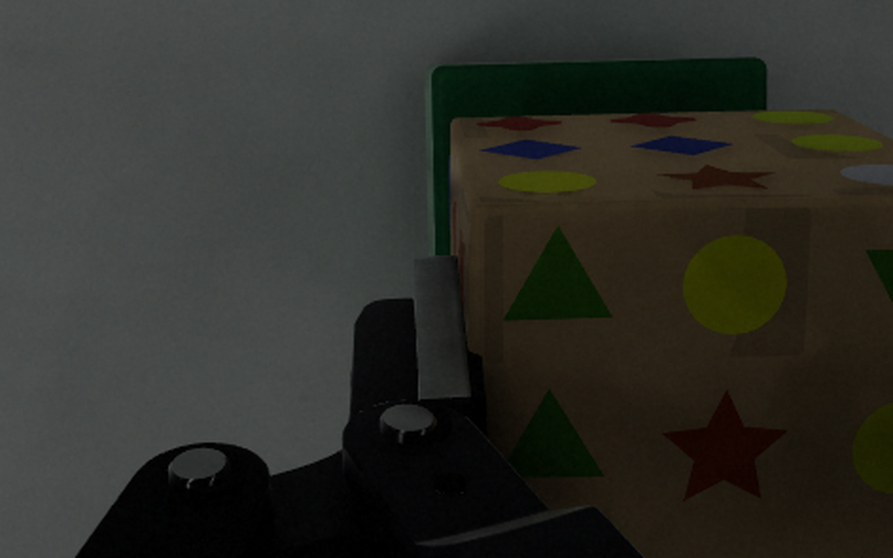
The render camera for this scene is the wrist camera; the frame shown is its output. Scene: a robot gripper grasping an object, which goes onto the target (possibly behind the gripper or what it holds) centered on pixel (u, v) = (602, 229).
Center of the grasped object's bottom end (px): (636, 297)
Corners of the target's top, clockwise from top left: (431, 65), (770, 57), (767, 389), (438, 397)
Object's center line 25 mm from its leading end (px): (672, 356)
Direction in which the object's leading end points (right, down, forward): [0.00, -0.24, 0.97]
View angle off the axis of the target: 11.5°
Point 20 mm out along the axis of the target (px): (625, 248)
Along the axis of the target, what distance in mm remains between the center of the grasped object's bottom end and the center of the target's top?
Hard to tell when looking along the axis: roughly 2 to 23 mm. A look from the side would settle it.
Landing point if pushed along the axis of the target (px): (625, 285)
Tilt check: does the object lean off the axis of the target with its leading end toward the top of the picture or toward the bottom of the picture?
Up
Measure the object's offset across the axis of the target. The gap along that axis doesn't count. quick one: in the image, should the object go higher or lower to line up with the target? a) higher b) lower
a
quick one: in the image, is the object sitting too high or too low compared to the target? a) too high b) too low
b
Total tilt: 7.0°
